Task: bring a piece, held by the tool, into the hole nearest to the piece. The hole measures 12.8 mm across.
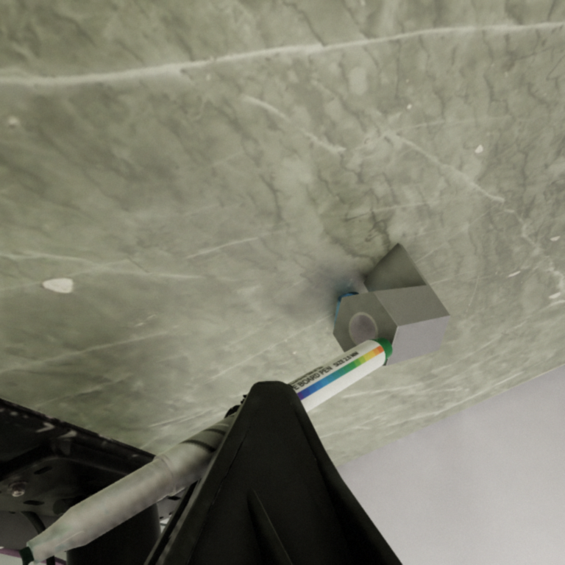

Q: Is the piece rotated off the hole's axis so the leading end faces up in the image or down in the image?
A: Up
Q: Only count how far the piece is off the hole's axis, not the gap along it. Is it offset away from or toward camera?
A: Toward
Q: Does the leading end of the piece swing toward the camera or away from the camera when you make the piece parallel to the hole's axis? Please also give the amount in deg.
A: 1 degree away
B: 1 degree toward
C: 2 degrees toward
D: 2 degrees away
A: C
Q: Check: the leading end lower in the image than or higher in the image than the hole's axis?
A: Lower
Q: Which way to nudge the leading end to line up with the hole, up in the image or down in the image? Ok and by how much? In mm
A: Up, 8.6 mm
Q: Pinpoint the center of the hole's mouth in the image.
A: (362, 330)
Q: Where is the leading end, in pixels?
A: (383, 347)
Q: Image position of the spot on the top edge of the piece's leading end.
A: (379, 336)
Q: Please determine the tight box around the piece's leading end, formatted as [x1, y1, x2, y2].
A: [373, 336, 393, 358]
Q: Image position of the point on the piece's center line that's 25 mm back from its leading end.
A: (346, 369)
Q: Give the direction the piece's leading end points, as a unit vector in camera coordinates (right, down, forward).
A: [0.68, -0.20, 0.70]
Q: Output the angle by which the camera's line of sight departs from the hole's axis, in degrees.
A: 39 degrees
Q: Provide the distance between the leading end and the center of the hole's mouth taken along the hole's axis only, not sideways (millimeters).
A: 1.9 mm
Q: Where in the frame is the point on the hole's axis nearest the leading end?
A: (359, 330)
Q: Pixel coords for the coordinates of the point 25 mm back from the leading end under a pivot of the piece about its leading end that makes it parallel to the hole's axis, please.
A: (341, 358)
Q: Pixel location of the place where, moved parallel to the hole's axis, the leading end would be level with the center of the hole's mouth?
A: (386, 346)
